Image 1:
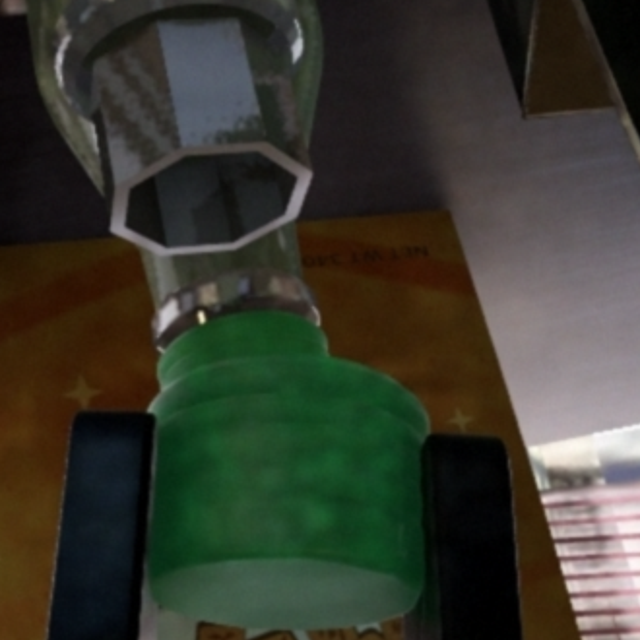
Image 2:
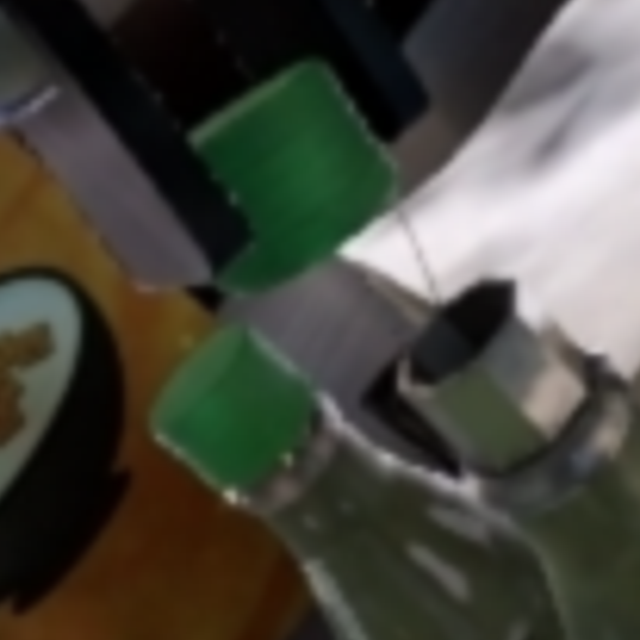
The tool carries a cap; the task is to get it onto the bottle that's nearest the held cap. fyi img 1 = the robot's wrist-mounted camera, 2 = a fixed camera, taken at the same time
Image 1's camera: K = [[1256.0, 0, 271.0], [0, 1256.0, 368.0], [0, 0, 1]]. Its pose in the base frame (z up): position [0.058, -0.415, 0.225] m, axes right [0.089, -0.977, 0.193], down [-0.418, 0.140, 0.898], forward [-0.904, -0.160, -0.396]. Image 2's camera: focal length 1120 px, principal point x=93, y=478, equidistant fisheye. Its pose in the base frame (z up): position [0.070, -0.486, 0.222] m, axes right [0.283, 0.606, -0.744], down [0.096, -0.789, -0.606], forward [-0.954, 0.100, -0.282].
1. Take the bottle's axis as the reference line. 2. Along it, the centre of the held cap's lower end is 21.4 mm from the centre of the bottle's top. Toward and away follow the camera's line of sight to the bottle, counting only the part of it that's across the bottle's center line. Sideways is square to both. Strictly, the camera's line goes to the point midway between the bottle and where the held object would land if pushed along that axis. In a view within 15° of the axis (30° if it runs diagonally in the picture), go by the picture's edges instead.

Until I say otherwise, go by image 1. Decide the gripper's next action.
Swing the cap's rear end 12.4° to the right and 3.0° further from the camera, pivoting on its leading end. Shift the cap 3.1 mm to the left and 2.9 mm nearer to the camera. Then push it straight on.
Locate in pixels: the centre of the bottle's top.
x=210, y=202
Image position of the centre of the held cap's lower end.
x=287, y=406
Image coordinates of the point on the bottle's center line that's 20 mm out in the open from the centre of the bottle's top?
x=248, y=387
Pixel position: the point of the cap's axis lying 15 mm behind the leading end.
x=284, y=563
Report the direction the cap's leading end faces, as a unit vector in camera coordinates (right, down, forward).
[0.03, -0.90, 0.43]
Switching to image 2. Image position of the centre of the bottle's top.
x=456, y=334
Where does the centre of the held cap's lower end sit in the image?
x=315, y=240
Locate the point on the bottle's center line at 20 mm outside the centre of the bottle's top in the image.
x=349, y=224
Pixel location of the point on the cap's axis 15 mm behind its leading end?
x=244, y=136
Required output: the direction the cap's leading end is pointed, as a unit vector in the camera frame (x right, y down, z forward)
[0.59, 0.76, 0.27]
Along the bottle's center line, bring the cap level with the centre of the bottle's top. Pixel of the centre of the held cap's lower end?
x=431, y=356
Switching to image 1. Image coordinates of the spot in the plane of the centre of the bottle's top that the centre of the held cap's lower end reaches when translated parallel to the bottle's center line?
x=245, y=210
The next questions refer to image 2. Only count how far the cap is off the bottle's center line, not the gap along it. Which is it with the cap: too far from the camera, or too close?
Too far from the camera, 0.7 mm.
